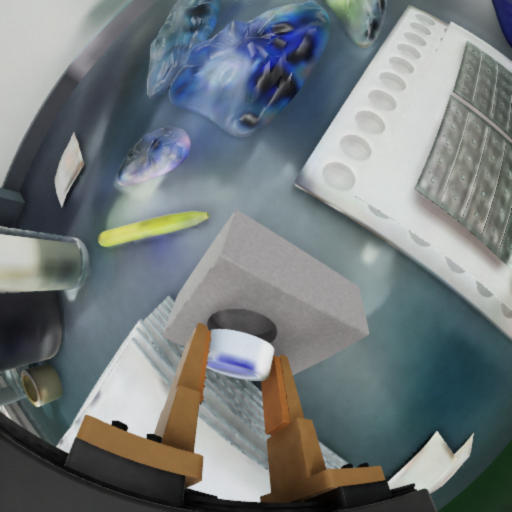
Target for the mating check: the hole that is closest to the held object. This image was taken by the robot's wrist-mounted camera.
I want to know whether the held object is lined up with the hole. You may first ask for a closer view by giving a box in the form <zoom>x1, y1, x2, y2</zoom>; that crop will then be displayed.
<zoom>200, 250, 320, 370</zoom>
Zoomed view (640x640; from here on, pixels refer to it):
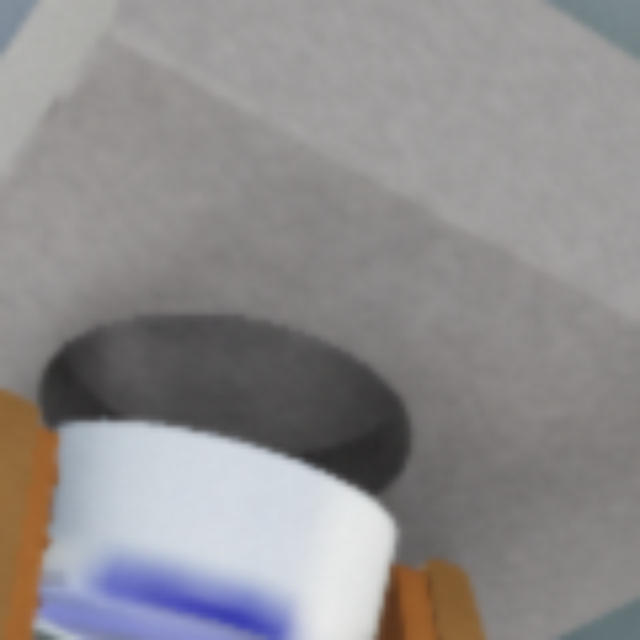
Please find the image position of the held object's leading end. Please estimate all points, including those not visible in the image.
[214, 499]
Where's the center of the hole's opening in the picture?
[223, 430]
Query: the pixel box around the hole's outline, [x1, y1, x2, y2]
[38, 312, 413, 524]
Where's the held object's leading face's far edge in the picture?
[209, 547]
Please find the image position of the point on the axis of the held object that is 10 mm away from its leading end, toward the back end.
[184, 609]
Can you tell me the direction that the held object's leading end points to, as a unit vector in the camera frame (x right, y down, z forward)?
[0.22, -0.77, 0.60]
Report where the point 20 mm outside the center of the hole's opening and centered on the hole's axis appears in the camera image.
[189, 635]
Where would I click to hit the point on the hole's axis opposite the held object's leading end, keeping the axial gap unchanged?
[212, 497]
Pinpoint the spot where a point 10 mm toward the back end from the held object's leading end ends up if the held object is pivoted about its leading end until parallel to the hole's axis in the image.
[197, 603]
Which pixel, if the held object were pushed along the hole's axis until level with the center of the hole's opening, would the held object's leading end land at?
[225, 432]
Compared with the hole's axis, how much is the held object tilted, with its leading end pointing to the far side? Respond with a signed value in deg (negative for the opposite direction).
-13
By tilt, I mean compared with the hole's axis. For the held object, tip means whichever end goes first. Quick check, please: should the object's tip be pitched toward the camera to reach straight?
No
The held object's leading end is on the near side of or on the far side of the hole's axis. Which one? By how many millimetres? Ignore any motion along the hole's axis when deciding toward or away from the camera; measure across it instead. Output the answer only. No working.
0.3 mm to the far side
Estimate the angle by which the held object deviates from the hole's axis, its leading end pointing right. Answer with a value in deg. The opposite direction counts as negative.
5
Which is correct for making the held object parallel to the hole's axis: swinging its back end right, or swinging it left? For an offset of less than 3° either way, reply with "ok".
right
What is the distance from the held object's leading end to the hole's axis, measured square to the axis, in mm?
0.4
